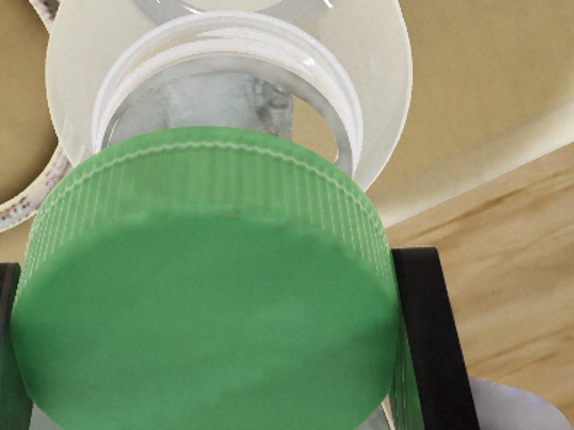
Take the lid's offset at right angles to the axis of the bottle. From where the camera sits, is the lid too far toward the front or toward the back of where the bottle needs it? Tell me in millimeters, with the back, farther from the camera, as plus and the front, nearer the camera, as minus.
-1 mm
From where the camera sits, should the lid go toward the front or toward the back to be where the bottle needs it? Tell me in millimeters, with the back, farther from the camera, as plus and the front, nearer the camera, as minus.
+1 mm
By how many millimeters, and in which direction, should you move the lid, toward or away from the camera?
1 mm away from the camera
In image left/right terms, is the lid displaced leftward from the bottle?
Yes
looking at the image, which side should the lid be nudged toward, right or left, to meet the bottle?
right
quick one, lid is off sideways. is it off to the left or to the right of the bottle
to the left
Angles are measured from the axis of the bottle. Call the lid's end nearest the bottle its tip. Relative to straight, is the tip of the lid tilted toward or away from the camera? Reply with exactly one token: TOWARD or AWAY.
TOWARD
